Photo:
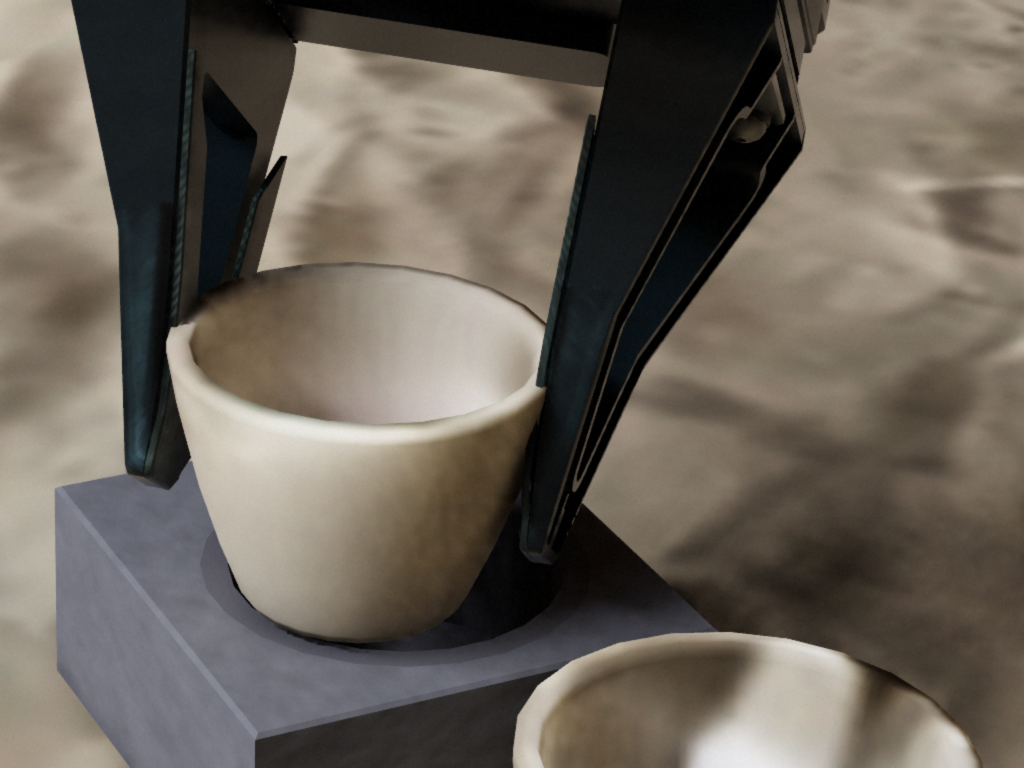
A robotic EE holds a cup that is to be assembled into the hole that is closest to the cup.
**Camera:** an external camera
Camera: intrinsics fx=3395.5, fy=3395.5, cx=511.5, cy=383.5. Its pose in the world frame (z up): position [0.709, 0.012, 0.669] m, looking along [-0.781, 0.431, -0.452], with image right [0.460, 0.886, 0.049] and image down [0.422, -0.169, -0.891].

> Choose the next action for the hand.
Shift the cup 6.1 mm right and 9.2 mm farther from the camera. Then push it straight in.
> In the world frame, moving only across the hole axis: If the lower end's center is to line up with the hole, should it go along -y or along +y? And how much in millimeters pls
9.6 mm +y
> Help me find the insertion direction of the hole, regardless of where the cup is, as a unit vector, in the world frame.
[0.00, 0.00, -1.00]
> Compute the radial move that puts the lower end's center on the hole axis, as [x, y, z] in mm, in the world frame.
[-5.5, 9.6, 0.0]
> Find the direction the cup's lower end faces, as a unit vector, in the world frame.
[0.00, -0.01, -1.00]
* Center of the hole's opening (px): (396, 563)
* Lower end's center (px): (353, 587)
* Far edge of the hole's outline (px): (398, 483)
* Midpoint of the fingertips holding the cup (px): (347, 503)
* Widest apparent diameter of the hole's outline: 336 px
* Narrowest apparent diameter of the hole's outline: 167 px
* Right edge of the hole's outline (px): (563, 569)
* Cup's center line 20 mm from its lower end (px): (358, 465)
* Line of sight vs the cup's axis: 60°
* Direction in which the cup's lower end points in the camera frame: [-0.06, 0.89, 0.45]
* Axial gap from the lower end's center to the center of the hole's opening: 1.2 mm
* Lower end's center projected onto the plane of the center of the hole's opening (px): (352, 594)
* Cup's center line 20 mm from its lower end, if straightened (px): (356, 465)
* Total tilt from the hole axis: 1°
